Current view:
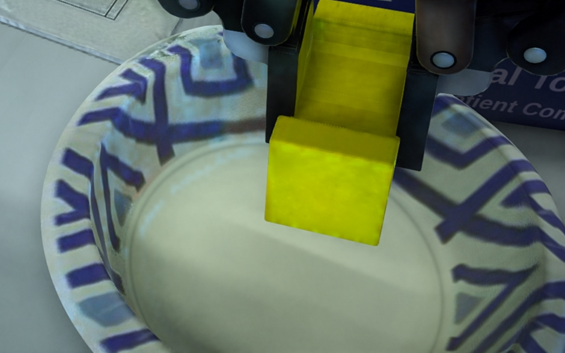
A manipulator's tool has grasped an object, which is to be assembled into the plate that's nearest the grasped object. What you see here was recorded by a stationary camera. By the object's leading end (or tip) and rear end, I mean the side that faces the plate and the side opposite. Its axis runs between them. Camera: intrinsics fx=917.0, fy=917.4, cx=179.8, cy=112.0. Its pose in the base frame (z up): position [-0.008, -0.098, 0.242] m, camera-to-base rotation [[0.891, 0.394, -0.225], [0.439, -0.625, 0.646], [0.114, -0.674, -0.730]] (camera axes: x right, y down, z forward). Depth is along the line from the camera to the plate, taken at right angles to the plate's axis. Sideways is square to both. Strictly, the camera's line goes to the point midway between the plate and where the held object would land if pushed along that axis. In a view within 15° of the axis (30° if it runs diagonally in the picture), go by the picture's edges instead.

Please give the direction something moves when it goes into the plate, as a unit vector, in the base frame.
[0.00, 0.00, -1.00]
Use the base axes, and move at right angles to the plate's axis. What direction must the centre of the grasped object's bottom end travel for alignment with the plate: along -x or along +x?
-x
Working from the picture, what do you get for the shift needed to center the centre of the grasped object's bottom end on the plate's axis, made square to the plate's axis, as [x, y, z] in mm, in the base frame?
[-2.4, -4.9, 0.0]
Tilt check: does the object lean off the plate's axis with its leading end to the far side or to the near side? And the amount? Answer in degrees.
Near side, 1.3 degrees
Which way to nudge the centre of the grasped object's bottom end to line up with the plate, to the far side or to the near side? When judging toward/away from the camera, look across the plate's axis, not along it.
Near side
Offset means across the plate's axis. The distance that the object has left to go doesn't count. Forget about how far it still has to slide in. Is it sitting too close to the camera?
No
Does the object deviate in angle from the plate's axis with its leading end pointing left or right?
Right
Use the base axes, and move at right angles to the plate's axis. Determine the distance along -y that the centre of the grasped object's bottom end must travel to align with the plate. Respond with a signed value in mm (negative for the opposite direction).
4.9
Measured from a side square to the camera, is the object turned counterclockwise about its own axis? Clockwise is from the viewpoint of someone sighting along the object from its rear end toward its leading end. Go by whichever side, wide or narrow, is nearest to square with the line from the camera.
No
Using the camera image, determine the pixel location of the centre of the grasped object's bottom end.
[341, 153]
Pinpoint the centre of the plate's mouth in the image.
[313, 199]
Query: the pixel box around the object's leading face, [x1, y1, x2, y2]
[263, 76, 409, 248]
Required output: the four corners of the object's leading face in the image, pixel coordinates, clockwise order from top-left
[311, 76], [409, 94], [377, 248], [263, 222]
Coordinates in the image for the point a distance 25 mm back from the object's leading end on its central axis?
[351, 85]
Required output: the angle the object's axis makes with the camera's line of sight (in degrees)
45.2 degrees
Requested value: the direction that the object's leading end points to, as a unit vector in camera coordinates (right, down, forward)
[0.02, 0.73, 0.68]
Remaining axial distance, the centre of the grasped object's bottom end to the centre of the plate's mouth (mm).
16.8 mm
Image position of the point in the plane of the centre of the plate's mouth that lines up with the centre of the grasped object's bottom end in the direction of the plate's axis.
[327, 191]
